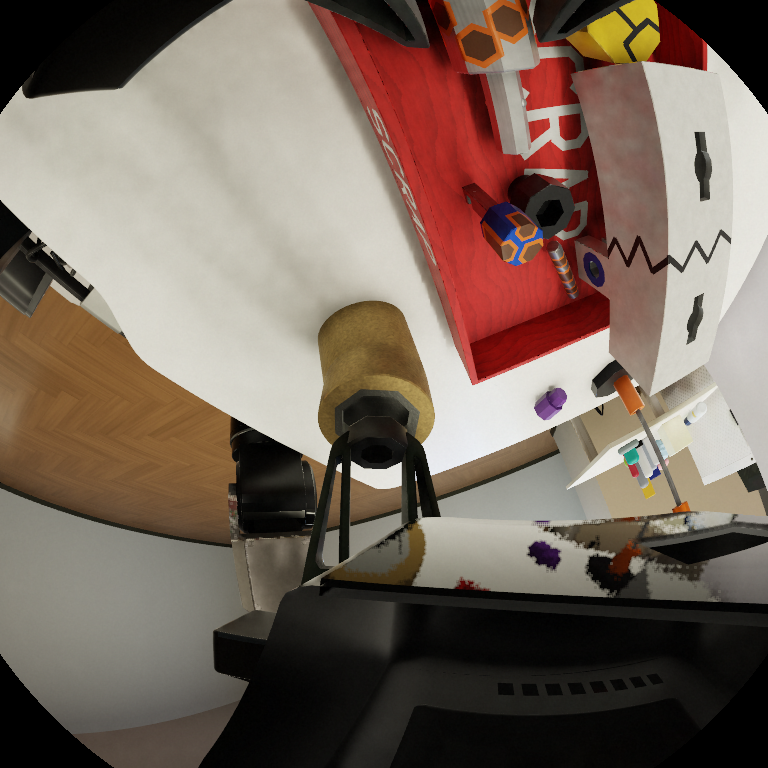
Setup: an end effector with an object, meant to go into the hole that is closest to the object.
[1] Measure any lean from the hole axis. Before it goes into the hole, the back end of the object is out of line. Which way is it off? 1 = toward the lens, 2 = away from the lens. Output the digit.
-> 2

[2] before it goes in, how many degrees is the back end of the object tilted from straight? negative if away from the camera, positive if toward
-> -7°

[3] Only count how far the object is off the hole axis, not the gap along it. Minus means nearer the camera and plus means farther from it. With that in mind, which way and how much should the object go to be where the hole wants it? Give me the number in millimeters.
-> -2.0 mm
